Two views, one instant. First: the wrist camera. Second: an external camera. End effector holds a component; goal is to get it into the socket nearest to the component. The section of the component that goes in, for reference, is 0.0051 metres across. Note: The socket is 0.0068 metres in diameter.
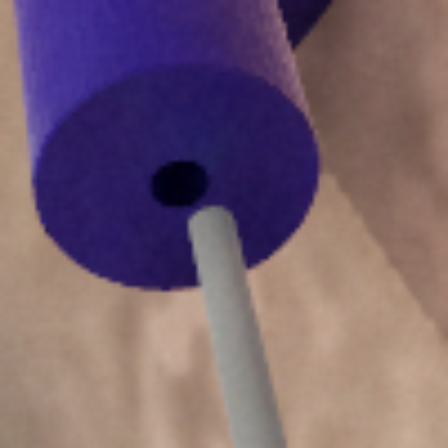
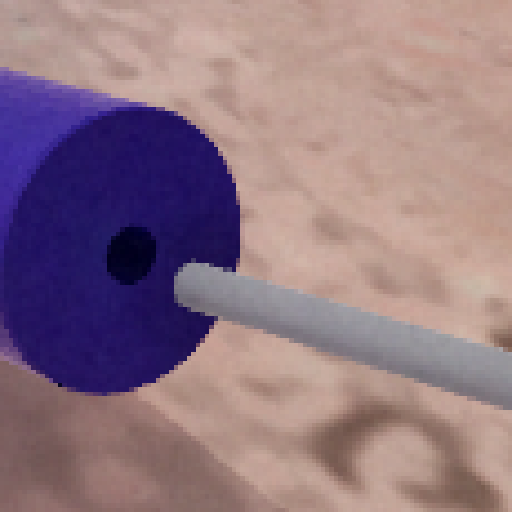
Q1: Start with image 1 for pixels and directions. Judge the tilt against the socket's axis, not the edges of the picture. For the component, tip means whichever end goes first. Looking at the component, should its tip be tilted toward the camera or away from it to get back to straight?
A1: toward
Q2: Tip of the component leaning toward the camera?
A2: No
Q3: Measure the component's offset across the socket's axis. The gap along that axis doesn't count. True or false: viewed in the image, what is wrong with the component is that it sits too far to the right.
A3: True
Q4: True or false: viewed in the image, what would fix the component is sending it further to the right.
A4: False
